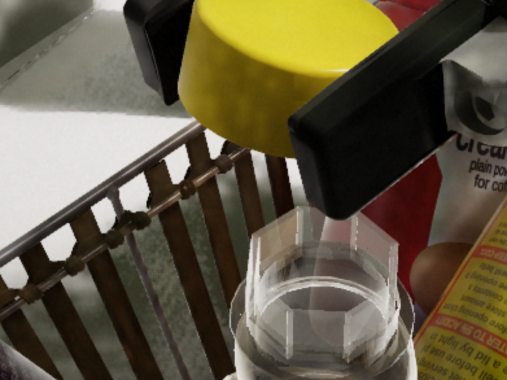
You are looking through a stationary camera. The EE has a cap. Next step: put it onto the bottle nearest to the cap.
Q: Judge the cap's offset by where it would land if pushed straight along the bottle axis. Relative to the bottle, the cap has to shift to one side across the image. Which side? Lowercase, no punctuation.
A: right
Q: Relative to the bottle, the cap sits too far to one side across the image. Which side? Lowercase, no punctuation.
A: left
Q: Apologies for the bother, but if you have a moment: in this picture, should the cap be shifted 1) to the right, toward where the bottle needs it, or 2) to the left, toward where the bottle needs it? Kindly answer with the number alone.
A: 1
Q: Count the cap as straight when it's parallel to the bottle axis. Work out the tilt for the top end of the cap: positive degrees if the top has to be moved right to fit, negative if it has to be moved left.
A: -12°
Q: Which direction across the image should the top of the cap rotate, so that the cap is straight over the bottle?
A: Left
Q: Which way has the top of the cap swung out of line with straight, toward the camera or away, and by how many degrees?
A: Away from the camera, 14°
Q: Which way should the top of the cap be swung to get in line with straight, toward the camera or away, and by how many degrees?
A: Toward the camera, 14°
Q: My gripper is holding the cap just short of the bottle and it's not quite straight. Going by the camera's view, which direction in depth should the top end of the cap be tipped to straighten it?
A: Toward the camera
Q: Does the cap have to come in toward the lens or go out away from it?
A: out
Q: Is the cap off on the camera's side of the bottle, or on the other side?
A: the camera's side
